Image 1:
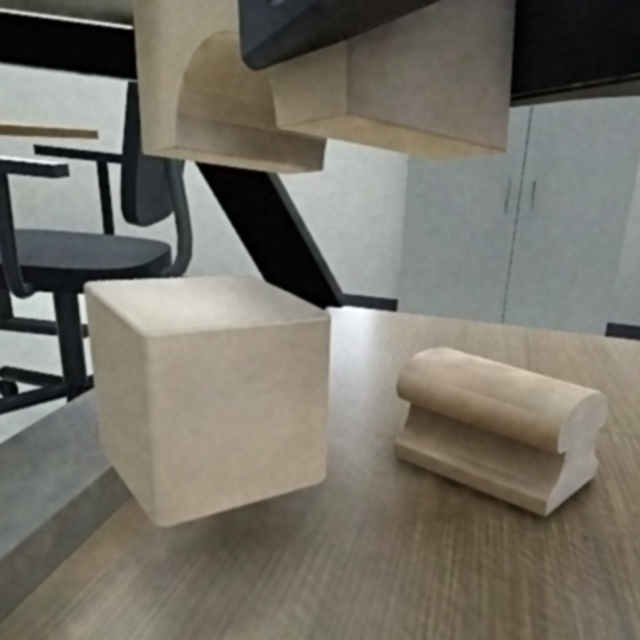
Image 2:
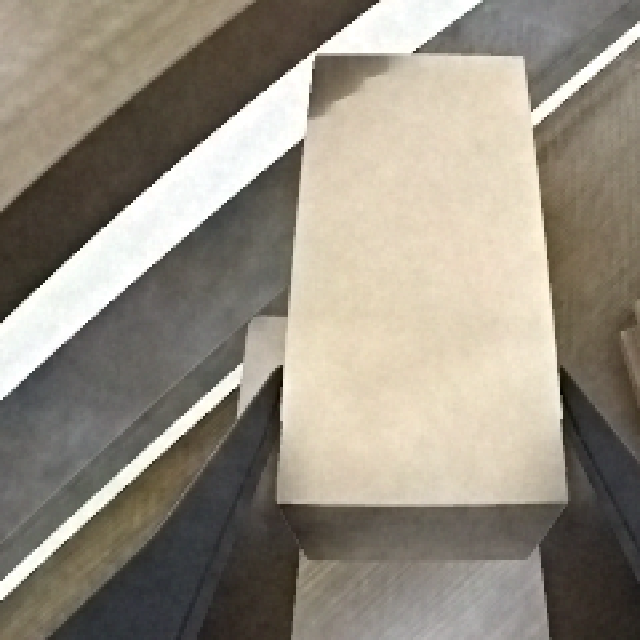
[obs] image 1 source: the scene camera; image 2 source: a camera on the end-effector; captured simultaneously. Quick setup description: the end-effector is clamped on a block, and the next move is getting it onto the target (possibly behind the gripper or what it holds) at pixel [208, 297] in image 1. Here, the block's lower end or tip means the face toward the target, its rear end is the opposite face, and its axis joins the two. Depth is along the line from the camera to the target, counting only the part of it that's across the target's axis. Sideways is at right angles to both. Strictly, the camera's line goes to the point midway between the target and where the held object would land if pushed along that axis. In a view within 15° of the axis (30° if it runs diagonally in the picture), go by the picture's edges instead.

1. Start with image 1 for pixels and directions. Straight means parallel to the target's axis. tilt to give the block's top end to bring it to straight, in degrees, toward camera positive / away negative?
+9°
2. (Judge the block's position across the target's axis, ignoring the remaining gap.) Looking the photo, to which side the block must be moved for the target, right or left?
Left
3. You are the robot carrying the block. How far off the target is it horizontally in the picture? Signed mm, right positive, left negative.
+15.0 mm
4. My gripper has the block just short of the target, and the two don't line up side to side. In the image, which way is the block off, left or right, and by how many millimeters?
Right, 15.0 mm
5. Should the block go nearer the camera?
Yes
